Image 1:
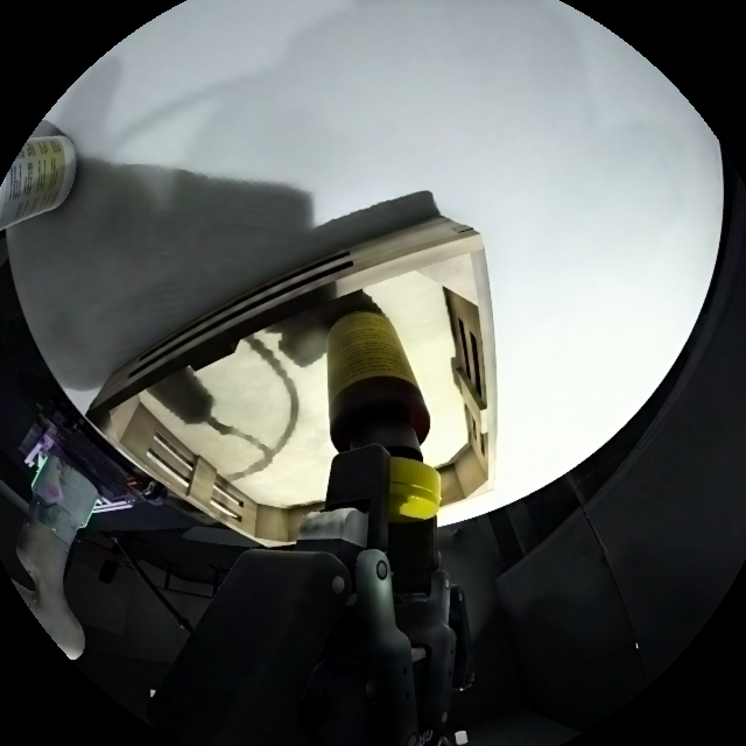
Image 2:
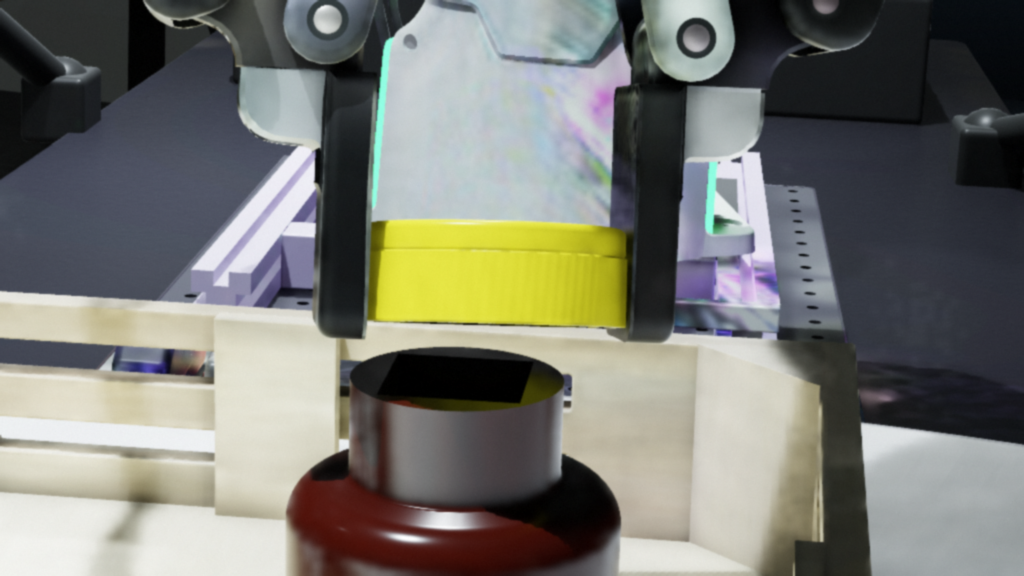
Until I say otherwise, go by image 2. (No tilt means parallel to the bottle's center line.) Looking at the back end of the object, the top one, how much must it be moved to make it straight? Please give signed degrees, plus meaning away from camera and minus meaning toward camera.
-17°
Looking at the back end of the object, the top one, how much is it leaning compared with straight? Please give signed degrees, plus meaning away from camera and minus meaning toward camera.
+17°
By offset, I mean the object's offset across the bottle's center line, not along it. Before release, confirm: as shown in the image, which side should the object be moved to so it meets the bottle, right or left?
Left
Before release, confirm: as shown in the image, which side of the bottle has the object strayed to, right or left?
Right
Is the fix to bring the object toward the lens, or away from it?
Away from the lens, 2 mm.
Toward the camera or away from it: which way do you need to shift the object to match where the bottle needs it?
Away
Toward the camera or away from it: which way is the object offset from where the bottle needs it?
Toward
